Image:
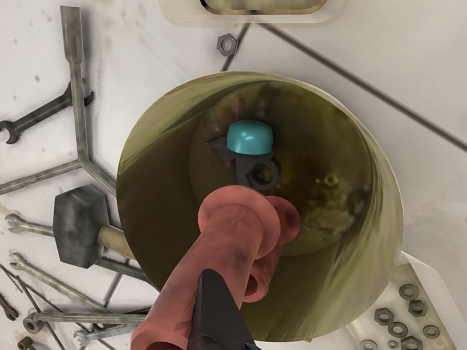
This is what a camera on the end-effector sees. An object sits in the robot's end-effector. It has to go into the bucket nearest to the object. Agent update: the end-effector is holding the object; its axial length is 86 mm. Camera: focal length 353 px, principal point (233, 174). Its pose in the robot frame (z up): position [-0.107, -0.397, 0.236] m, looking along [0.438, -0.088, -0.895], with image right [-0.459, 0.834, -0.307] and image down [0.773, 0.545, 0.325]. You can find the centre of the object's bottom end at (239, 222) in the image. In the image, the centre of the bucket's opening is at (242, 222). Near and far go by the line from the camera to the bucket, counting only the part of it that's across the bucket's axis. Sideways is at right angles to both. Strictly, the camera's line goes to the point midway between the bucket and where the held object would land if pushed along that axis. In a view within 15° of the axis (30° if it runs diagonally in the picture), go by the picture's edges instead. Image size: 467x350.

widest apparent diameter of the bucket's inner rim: 294 px
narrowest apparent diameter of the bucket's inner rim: 253 px
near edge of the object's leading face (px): (259, 191)
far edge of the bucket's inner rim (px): (185, 310)
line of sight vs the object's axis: 33°
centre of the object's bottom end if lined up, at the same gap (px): (235, 234)
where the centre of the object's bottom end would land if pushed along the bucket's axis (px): (246, 211)
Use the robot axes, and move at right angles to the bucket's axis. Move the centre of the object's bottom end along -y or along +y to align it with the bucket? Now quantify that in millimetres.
1.7 mm +y
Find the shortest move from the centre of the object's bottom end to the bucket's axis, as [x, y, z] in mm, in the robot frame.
[7.7, 1.7, 0.0]
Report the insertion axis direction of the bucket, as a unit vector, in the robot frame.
[0.00, 0.00, -1.00]
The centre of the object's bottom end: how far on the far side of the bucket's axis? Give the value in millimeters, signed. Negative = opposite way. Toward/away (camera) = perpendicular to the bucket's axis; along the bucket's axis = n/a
-7.8
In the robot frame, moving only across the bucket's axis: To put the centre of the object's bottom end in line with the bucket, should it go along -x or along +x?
+x
